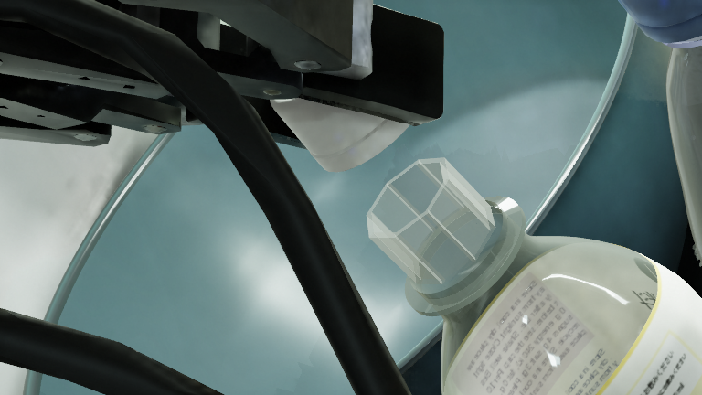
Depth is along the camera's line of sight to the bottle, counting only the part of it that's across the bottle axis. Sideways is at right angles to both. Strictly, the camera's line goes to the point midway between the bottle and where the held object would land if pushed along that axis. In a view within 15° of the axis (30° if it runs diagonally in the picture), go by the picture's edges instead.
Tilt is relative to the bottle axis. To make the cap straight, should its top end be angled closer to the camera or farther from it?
It should be angled closer to the camera.

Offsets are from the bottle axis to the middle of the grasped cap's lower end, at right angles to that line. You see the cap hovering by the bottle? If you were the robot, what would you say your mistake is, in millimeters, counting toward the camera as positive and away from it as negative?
-6 mm

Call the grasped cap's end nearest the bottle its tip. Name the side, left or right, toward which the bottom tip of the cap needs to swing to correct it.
right

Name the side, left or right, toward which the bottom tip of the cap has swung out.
left

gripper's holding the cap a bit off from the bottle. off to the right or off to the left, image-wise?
to the right

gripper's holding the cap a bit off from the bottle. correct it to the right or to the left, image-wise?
to the left
